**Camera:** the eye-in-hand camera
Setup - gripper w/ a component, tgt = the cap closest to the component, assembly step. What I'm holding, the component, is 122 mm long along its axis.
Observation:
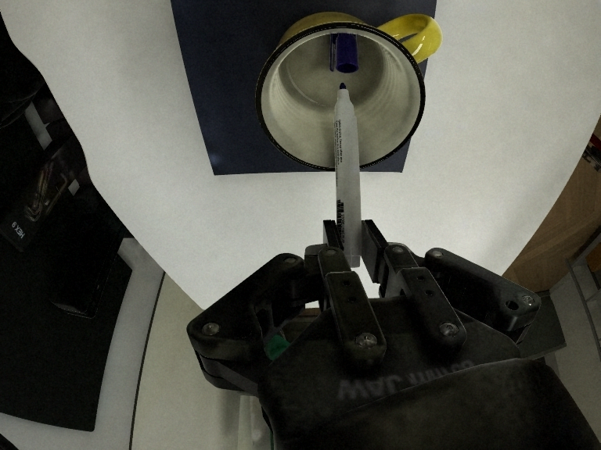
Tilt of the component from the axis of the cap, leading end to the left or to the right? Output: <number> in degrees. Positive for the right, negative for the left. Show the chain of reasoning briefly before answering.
Leading end at [342, 82]
50 mm back along its center line: [346, 149]
If it were straight, that would be at [342, 152]
The difference has a component of 4.3 px to the right
At about 1.58 px/mm, that's 4.3 / 1.58 = 2.7 mm
Its tail end leans asin(2.7 / 50) = 3° that way, so its leading end points to the left
Answer: -3
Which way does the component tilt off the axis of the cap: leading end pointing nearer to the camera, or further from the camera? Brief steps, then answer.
If it were straight, the component would be seen about 63° from end-on
It's seen about 56° from end-on
Its tail end leans 63 - 56 = 7° nearer to the camera, so its leading end points further from the camera
Answer: further
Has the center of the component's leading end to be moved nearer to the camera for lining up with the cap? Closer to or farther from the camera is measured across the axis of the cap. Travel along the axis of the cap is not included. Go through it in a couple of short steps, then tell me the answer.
Leading end at [342, 82], cap at [347, 68]
Gap along the axis ≈ 10.1 mm
Pushed straight in, it lands at [342, 70]
Its miss has a component of 2.2 px further from the camera
Scale that way ≈ 0.68 px/mm
Offset = 2.2 / 0.68 = 3.2 mm
Answer: yes
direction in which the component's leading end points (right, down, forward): [0.00, -1.00, 0.09]
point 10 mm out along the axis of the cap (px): [347, 80]
